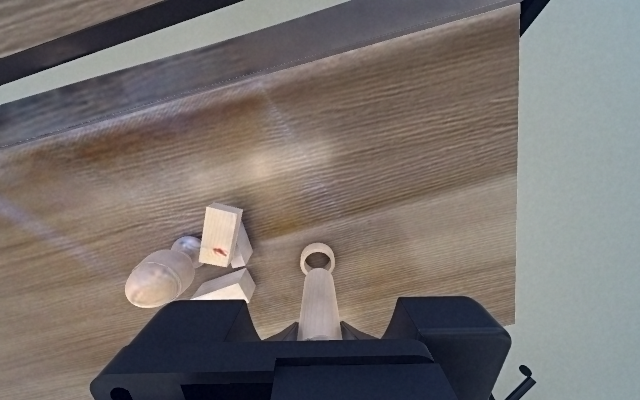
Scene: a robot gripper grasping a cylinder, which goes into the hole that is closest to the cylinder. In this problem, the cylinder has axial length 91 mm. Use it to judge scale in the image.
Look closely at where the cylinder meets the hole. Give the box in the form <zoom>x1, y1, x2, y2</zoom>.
<zoom>240, 210, 430, 400</zoom>
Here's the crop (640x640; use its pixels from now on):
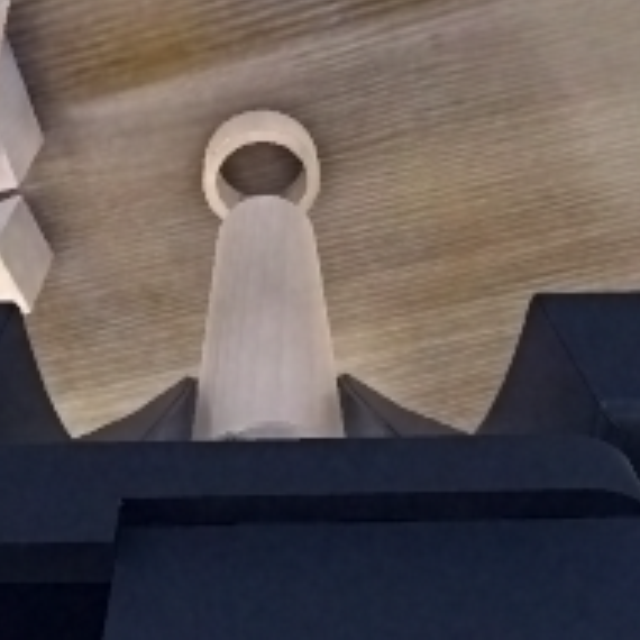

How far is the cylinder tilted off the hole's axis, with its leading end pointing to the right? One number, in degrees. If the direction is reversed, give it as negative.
1.2

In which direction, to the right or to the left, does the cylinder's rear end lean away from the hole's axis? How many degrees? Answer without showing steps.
left, 1.2°

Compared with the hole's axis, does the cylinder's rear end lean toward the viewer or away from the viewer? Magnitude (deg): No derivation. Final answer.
toward, 10.4°

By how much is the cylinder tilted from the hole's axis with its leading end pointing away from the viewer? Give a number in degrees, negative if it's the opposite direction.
10.4

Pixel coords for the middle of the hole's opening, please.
(261, 182)

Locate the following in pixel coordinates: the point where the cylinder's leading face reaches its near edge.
(264, 195)

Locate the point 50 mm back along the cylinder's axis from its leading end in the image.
(267, 348)

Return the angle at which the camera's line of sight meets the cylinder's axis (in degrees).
27.8°

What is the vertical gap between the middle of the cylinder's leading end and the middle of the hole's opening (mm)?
32 mm

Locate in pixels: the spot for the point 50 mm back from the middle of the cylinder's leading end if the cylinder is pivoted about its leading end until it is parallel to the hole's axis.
(273, 381)

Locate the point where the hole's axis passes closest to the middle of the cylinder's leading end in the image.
(264, 242)

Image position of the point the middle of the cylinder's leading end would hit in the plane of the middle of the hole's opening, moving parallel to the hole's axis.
(263, 182)
